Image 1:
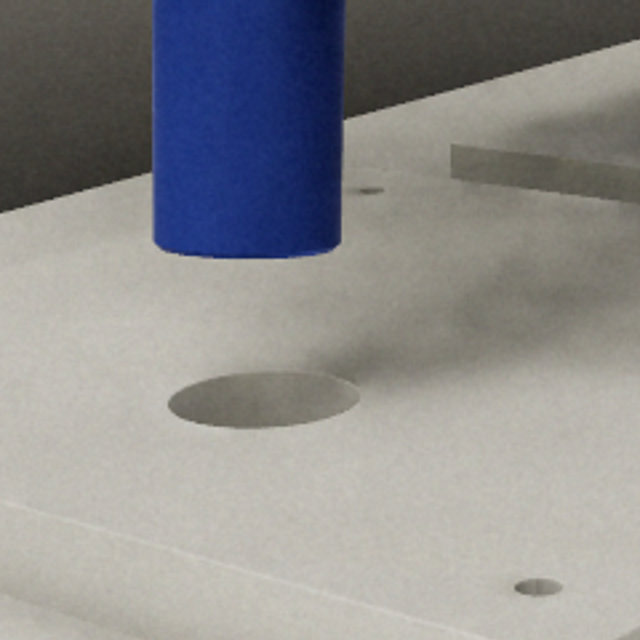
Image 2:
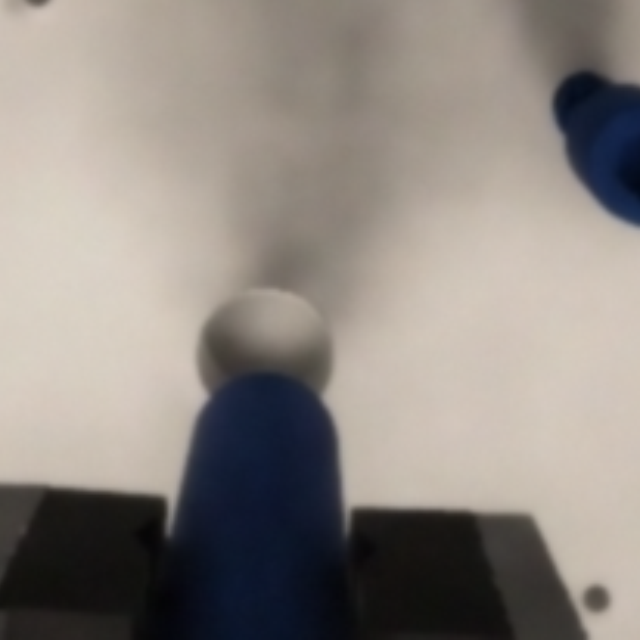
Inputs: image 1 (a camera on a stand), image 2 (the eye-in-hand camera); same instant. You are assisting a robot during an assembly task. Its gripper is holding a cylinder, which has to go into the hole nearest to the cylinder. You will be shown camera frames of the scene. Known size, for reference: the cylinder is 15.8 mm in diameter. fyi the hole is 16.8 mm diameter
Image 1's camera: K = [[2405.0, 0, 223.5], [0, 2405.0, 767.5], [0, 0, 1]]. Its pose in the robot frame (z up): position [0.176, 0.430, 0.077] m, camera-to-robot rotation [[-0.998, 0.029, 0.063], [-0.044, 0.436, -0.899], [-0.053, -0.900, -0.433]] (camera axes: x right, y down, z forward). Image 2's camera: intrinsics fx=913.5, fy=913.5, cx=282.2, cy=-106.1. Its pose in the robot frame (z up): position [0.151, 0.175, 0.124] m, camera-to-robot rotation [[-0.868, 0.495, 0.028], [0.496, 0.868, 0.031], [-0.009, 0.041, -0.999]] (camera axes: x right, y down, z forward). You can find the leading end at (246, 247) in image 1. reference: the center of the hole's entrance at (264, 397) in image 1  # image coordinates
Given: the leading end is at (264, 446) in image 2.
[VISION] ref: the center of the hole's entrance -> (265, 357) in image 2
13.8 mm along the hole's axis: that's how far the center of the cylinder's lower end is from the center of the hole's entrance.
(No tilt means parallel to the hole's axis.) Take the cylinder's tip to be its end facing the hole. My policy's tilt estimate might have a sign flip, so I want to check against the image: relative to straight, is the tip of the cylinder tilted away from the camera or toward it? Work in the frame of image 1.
The tip is tilted toward the camera.
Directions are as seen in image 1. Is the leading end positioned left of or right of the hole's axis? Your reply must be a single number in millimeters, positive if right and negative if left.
-0.8
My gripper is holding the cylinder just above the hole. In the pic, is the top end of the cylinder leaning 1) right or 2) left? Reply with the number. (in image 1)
1
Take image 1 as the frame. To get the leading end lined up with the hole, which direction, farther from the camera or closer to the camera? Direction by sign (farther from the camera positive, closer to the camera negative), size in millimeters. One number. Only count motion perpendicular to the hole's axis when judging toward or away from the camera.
2.0
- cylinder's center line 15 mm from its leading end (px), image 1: (248, 62)
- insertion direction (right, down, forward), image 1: [0.05, 0.90, 0.43]
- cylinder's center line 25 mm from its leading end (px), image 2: (253, 609)
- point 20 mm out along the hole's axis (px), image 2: (259, 466)
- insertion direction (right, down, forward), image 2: [0.01, -0.04, 1.00]
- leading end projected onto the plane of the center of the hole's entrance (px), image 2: (268, 374)
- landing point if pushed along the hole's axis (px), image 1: (254, 405)
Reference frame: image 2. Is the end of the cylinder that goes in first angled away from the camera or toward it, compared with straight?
away
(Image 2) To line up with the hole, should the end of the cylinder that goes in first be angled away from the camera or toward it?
toward
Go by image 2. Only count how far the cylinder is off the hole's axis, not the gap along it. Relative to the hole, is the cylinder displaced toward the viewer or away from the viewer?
Away from the viewer
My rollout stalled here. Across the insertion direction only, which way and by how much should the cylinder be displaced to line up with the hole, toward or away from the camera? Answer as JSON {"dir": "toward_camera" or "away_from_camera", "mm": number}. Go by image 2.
{"dir": "toward_camera", "mm": 2.1}
